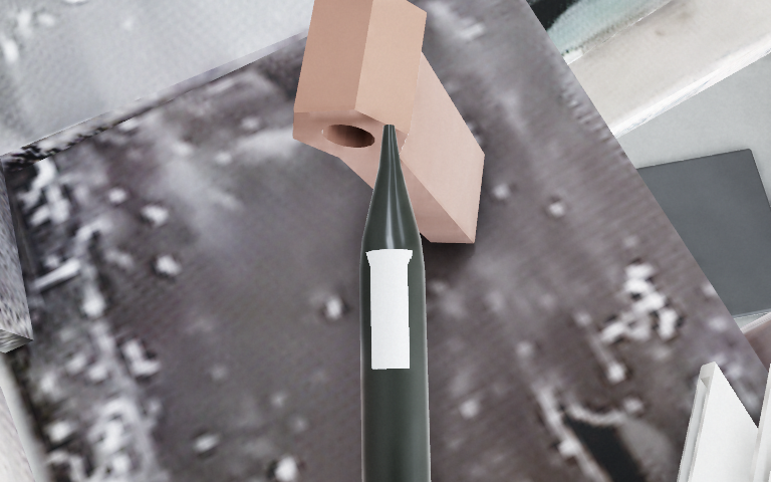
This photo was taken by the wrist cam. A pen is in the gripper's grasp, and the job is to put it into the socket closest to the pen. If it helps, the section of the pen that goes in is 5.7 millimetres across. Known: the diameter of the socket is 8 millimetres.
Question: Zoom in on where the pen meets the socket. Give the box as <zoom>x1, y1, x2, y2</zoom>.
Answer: <zoom>210, 50, 560, 400</zoom>
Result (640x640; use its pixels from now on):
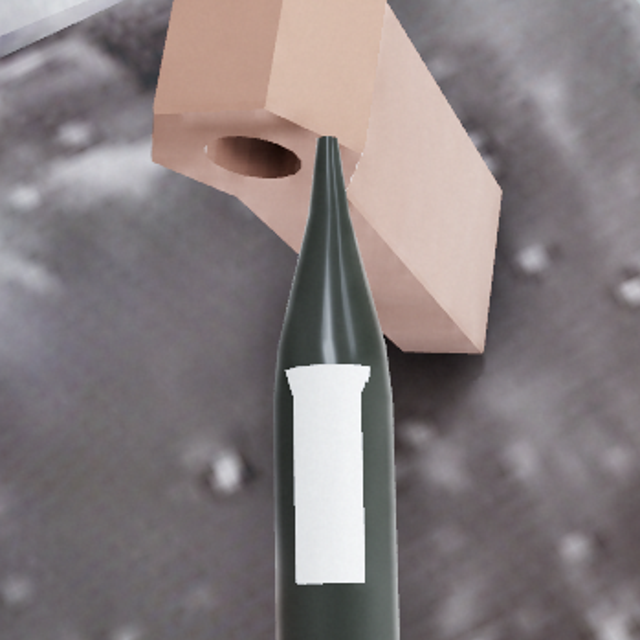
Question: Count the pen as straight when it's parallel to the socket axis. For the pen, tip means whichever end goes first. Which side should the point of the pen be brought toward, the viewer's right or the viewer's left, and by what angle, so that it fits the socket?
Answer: The viewer's right, 10°
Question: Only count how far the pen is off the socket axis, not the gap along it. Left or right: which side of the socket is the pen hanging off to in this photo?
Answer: right
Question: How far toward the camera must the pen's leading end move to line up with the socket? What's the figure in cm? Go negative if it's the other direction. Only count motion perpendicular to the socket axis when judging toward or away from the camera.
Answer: -0.91
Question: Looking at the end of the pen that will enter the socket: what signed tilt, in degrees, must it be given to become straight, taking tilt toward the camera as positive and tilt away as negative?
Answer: -5°
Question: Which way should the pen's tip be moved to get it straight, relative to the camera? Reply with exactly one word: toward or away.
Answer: away
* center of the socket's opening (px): (253, 158)
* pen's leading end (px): (327, 139)
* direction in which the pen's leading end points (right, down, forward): [-0.02, -0.98, 0.18]
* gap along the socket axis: 0.14 cm
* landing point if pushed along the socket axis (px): (329, 122)
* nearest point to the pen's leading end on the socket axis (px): (250, 173)
